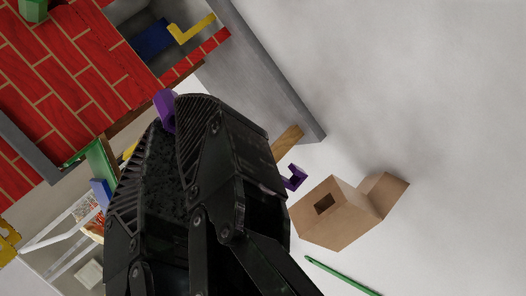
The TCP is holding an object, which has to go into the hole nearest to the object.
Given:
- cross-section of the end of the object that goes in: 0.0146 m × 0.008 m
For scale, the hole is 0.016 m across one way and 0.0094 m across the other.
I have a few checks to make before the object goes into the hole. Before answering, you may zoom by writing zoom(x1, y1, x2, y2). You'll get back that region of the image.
zoom(250, 130, 350, 230)
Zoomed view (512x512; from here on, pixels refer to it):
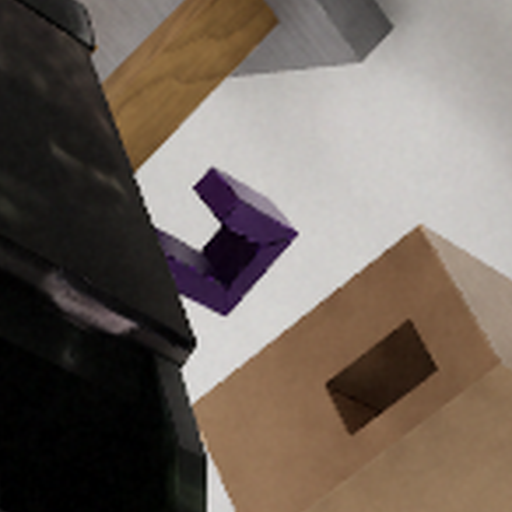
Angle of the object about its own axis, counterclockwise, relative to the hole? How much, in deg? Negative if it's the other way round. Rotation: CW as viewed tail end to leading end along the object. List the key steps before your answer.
Across its leading end, its midline runs from [212, 301] to [285, 216]
Matched to the hole, that would run from [208, 293] to [290, 223]
So it's rolled about 11° counterclockwise
=> +11
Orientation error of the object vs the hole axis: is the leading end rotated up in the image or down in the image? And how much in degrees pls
0 deg
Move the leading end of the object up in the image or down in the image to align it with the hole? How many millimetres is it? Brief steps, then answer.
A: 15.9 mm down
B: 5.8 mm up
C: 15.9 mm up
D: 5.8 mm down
Leading end at [249, 259], hole at [380, 377]
Gap along the axis ≈ 34.9 mm
Pushed straight in, it lands at [391, 336]
Its miss has a component of 41.9 px up in the image
Scale that way ≈ 7.2 px/mm
Offset = 41.9 / 7.2 = 5.8 mm
=> D
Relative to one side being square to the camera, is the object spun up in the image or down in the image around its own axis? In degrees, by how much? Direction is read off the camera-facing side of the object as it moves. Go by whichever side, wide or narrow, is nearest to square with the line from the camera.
Down, 17 deg
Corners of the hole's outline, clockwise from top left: [323, 384], [409, 317], [438, 369], [350, 437]
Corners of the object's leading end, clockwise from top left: [271, 198], [301, 234], [227, 319], [198, 282]
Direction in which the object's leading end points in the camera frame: [0.67, 0.39, 0.63]
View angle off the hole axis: 36 deg
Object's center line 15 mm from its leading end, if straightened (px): [179, 221]
